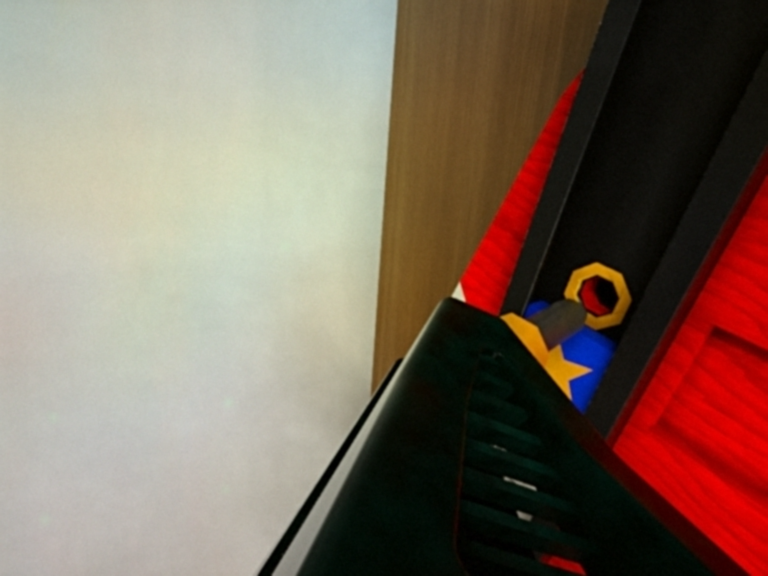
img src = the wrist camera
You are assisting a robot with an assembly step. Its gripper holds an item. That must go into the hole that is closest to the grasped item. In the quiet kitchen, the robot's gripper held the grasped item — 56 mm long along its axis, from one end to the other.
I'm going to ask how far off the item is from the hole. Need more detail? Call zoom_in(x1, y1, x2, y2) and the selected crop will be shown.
zoom_in(480, 250, 640, 410)
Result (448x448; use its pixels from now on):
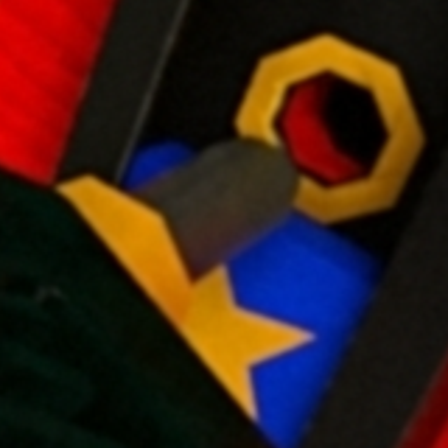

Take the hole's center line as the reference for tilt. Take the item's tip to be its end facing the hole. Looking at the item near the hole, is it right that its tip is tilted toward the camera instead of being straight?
No

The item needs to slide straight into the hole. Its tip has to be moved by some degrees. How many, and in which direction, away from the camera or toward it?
2 degrees, toward the camera.

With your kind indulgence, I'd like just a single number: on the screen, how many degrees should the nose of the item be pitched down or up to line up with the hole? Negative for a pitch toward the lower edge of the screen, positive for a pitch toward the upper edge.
-8°

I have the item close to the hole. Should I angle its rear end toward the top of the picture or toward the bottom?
Top

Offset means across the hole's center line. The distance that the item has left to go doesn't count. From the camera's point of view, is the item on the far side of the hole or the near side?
The far side

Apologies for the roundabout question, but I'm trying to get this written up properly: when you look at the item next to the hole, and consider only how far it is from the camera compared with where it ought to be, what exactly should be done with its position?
Move it closer to the camera

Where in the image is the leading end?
(263, 174)

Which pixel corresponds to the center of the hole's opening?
(324, 130)

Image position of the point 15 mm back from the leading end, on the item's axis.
(187, 220)

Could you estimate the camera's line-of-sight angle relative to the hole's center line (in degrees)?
29

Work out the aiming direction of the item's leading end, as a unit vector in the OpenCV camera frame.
[0.73, -0.24, 0.64]

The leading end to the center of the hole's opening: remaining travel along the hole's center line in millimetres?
10 mm

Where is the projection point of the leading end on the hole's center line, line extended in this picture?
(275, 143)

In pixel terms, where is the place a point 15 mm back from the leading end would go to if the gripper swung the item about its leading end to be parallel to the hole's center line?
(175, 200)

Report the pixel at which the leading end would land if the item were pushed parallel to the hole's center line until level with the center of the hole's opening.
(312, 160)
